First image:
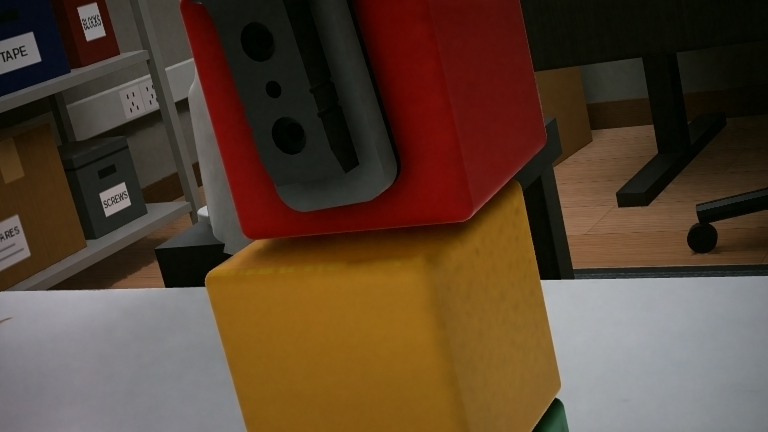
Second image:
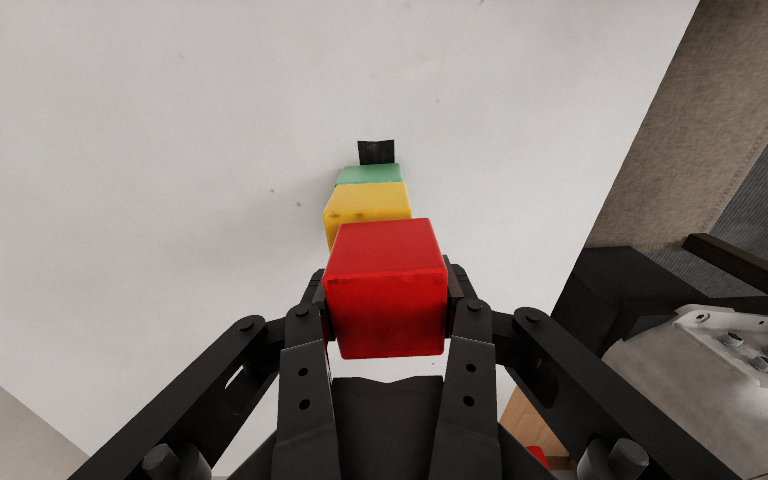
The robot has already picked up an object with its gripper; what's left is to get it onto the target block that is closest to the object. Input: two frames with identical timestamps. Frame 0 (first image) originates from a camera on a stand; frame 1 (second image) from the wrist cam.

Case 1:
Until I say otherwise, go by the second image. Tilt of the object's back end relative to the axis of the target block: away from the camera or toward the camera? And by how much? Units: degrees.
0 degrees
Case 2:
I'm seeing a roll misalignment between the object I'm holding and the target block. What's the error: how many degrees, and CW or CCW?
2° CCW
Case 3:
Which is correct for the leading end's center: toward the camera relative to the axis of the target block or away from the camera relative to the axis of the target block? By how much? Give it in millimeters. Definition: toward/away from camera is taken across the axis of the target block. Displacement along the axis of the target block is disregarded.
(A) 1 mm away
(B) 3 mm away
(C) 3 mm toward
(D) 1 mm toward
B
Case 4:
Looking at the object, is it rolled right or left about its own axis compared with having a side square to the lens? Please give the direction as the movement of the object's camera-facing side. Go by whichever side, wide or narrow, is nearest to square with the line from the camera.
left
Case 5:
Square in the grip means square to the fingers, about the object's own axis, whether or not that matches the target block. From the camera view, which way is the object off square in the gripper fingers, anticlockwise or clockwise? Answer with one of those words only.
anticlockwise
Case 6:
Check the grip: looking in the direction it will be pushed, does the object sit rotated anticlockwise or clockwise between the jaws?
It sits rotated anticlockwise between the jaws.
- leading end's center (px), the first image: (401, 193)
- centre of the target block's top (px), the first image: (365, 222)
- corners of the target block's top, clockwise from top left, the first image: (198, 274), (321, 192), (520, 174), (423, 261)
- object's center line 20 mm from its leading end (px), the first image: (378, 94)
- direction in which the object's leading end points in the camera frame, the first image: [0.23, 0.94, 0.26]
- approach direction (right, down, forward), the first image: [0.22, 0.94, 0.26]
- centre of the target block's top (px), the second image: (369, 250)
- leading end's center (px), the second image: (387, 257)
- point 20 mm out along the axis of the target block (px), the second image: (367, 272)
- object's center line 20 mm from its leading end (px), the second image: (387, 279)
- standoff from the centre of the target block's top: 2 mm
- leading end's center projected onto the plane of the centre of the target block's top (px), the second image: (387, 254)
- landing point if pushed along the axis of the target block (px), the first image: (404, 204)
